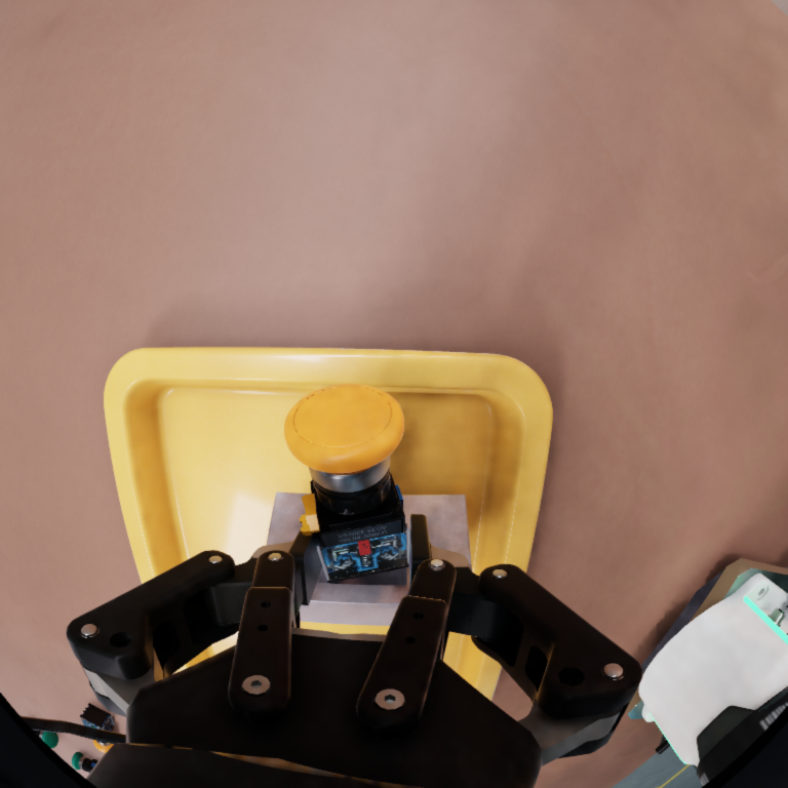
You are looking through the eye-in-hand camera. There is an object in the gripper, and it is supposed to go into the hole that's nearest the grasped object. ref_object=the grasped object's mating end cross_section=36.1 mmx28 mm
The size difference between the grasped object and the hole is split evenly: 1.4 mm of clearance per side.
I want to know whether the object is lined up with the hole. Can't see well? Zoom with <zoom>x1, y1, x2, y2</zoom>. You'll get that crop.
<zoom>240, 350, 490, 600</zoom>
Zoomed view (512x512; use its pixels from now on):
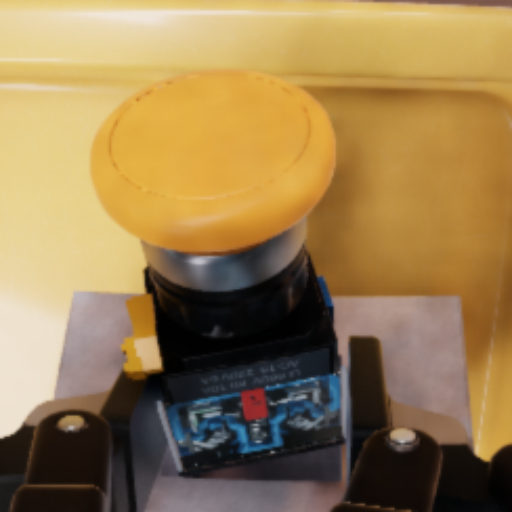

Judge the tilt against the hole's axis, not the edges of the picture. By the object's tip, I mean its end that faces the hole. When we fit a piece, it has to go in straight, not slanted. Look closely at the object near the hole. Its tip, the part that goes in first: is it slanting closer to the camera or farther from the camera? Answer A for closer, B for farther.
A

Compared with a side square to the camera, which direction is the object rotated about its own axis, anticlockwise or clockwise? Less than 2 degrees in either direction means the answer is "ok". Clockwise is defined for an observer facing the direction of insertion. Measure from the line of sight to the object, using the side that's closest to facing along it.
anticlockwise

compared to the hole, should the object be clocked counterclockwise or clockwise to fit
clockwise

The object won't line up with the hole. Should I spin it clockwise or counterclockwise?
Spin it 14° clockwise.

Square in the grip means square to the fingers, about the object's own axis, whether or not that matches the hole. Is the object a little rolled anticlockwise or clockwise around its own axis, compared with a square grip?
anticlockwise
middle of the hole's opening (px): [253, 415]
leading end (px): [252, 408]
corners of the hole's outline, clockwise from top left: [173, 352], [341, 354], [342, 481], [160, 476]
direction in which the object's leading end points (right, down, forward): [0.04, 0.82, 0.58]
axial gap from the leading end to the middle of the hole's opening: 3.6 mm
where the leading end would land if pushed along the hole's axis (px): [253, 414]
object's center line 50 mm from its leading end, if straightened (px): [228, 296]
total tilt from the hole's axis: 11 degrees
